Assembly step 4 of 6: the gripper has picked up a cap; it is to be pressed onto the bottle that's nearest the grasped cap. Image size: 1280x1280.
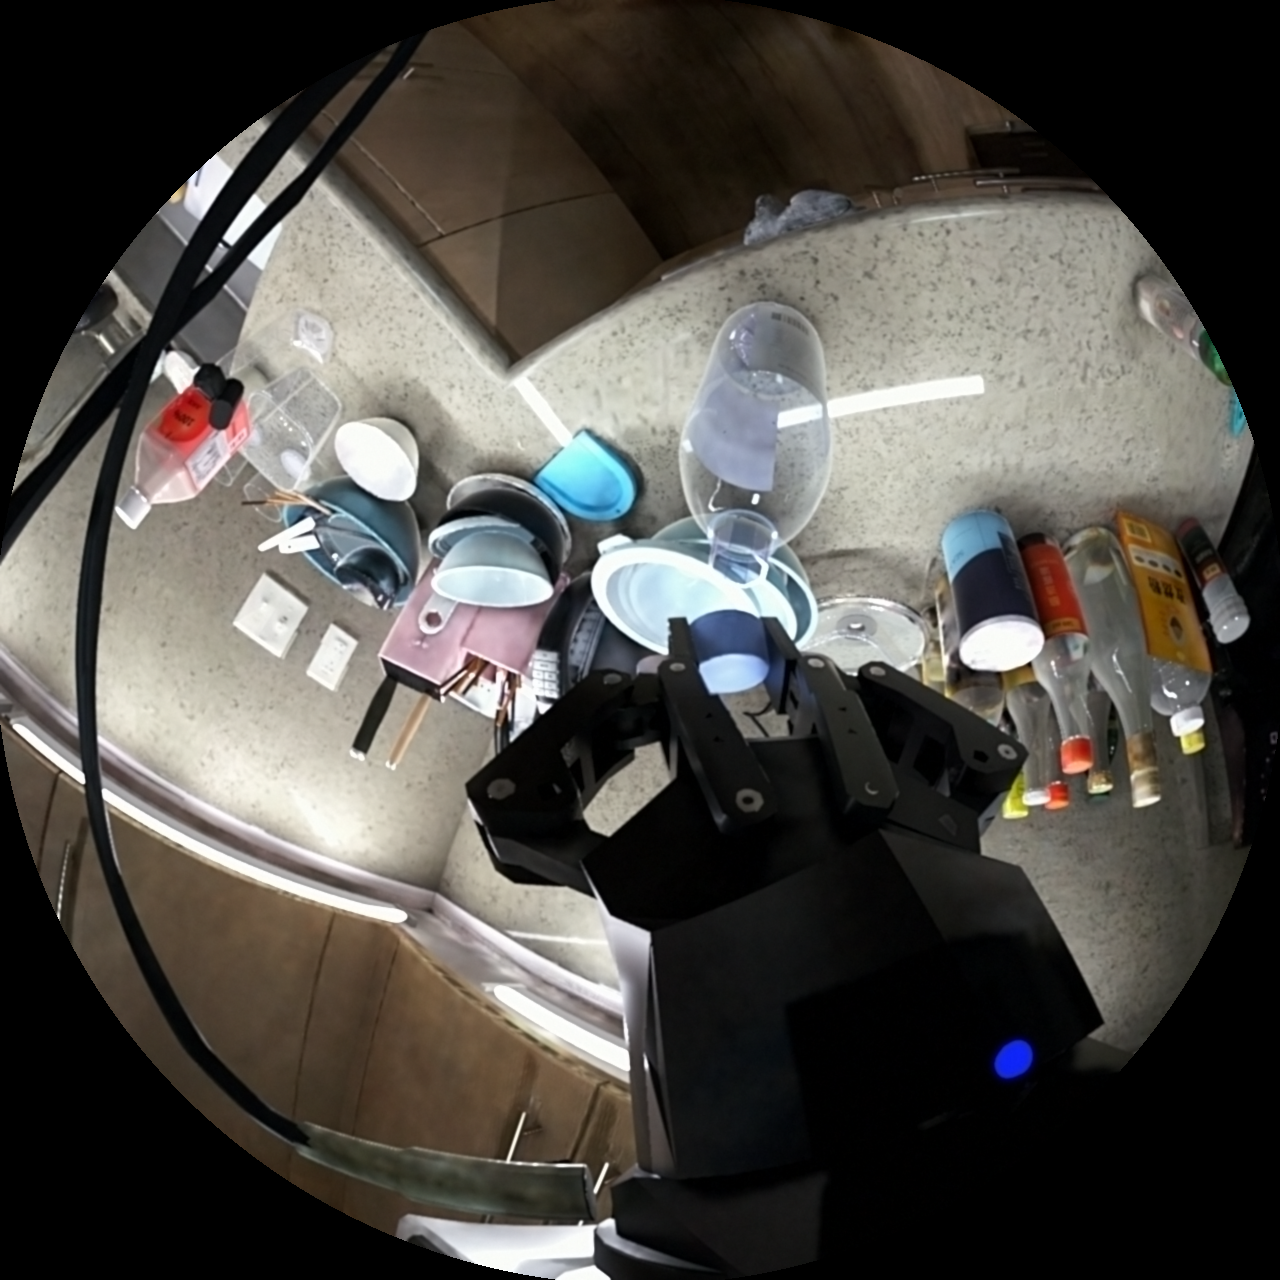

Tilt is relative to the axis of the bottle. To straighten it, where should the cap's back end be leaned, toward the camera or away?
It should be leaned away from the camera.

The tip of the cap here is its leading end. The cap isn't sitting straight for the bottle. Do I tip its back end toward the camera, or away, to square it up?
Away

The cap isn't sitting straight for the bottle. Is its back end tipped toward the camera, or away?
Toward

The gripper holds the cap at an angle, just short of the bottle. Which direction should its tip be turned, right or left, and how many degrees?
Right, 16 degrees

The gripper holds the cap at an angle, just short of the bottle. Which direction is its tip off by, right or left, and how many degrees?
Left, 16 degrees

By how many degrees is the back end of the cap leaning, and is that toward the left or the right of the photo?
16°, toward the right.

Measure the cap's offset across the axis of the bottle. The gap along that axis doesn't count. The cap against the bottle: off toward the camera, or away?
away
